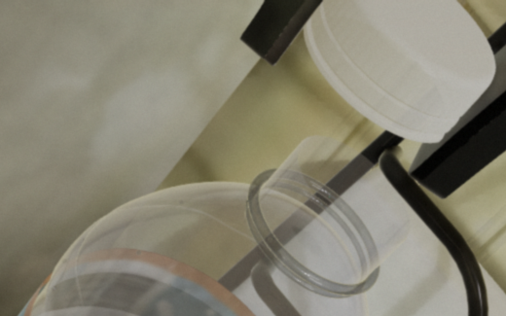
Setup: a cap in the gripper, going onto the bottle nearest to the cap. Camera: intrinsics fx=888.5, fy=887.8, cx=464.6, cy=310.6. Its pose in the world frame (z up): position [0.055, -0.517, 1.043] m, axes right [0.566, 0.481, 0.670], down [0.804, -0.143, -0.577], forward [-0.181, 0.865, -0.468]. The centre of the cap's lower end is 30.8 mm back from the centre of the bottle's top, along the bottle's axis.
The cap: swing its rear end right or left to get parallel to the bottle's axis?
Right
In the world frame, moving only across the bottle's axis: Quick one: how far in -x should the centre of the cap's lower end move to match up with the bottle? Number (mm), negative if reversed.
-7
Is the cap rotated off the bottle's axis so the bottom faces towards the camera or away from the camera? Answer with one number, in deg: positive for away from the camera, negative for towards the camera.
6
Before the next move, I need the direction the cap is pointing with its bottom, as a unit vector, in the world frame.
[0.00, 0.11, -0.99]
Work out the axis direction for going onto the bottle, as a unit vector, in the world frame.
[0.00, 0.00, -1.00]
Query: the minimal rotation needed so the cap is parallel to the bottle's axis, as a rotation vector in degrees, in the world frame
[-6, 0, 0]
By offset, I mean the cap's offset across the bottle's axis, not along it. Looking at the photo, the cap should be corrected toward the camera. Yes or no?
No
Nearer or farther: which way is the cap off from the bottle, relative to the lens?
Nearer
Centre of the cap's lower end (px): (382, 74)
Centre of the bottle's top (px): (319, 227)
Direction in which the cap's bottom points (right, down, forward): [-0.61, 0.56, 0.56]
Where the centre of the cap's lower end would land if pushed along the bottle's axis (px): (272, 198)
